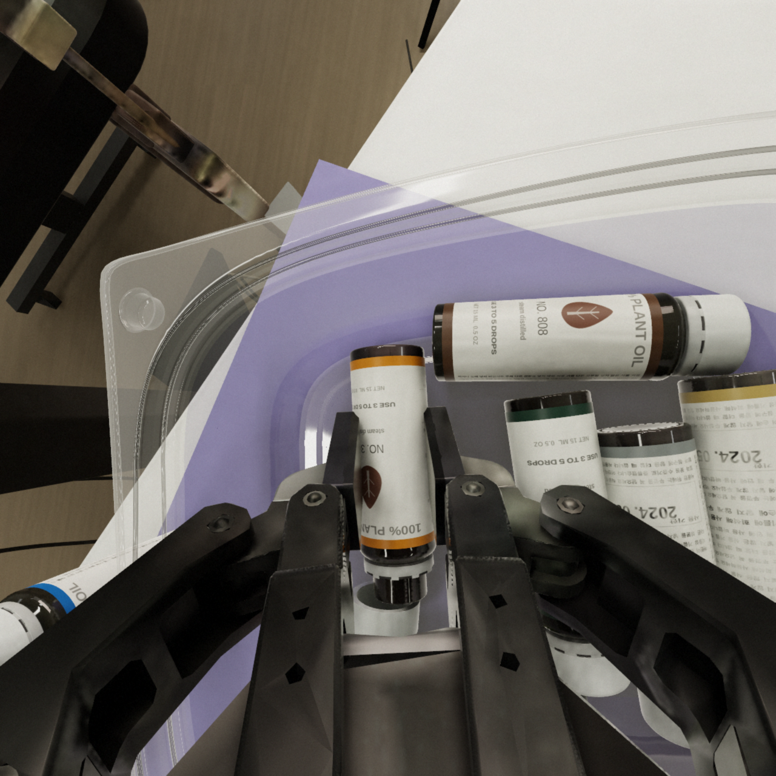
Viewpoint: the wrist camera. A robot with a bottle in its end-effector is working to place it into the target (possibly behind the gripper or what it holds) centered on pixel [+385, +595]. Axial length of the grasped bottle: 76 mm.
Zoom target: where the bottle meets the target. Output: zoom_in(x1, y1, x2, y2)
zoom_in(280, 360, 530, 610)
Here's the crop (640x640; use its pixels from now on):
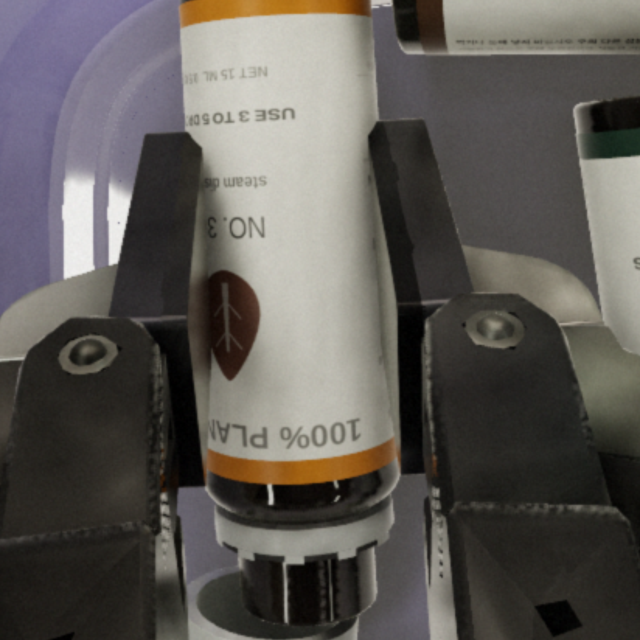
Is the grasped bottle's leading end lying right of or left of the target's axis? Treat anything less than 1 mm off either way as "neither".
Right
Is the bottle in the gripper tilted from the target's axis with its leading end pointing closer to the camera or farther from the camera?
Closer
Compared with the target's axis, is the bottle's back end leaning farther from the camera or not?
Yes
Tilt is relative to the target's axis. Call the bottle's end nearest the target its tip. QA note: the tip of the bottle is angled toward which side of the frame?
Right
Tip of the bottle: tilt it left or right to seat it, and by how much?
Left by 6.9°
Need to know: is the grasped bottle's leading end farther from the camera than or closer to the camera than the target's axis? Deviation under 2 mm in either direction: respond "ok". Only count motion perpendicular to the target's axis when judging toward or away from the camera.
ok
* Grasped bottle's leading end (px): (308,597)
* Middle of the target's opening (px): (269,602)
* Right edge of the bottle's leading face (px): (376,594)
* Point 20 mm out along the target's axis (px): (280,436)
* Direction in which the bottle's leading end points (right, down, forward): [0.06, 1.00, -0.06]
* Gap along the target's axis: 1.3 mm
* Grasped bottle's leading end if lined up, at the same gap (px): (270,592)
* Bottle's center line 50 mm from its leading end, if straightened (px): (334,182)
